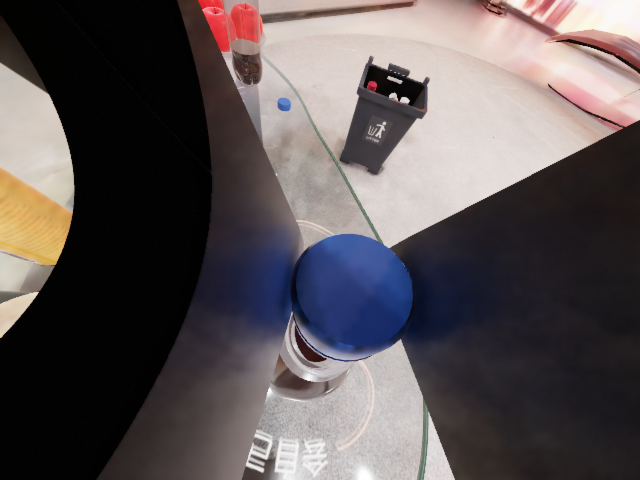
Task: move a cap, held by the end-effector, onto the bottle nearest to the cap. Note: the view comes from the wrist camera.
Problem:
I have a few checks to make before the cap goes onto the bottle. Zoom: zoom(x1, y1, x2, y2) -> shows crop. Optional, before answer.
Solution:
zoom(250, 230, 450, 430)
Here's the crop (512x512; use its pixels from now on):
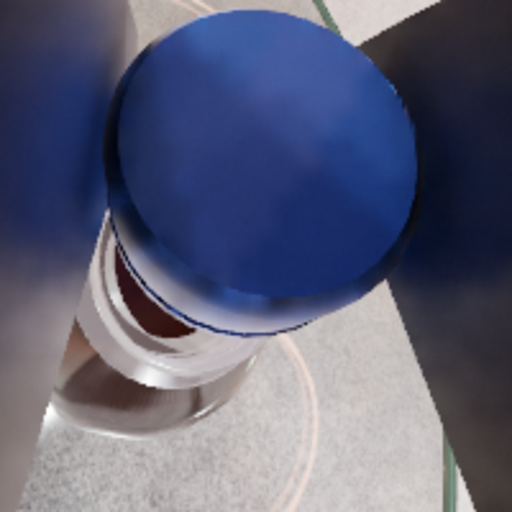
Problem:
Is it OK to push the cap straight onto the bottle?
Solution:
Not yet. Swing the cap's rear end 7° to the right and 6° toward the bottom of the picture, pivoting on its leading end. Move the cap 3.3 mm to the left and 6.6 mm toward the bottom of the picture. Then guide it straight on.
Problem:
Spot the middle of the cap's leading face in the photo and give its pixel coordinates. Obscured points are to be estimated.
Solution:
(237, 191)
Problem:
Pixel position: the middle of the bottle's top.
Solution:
(199, 253)
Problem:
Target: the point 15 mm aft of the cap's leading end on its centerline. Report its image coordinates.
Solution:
(258, 148)
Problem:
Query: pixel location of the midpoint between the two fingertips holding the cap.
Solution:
(228, 70)
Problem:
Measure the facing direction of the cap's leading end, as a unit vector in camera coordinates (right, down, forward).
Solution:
[-0.05, 0.54, 0.84]
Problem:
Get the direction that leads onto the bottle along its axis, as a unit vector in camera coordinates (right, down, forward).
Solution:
[-0.17, 0.44, 0.88]
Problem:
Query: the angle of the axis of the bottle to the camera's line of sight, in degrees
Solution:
13°
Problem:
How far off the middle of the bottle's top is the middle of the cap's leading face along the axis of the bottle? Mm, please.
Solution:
Hard to tell when looking along the axis: about 5 to 16 mm. A side view would settle it.
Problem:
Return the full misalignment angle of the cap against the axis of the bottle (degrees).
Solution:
9°
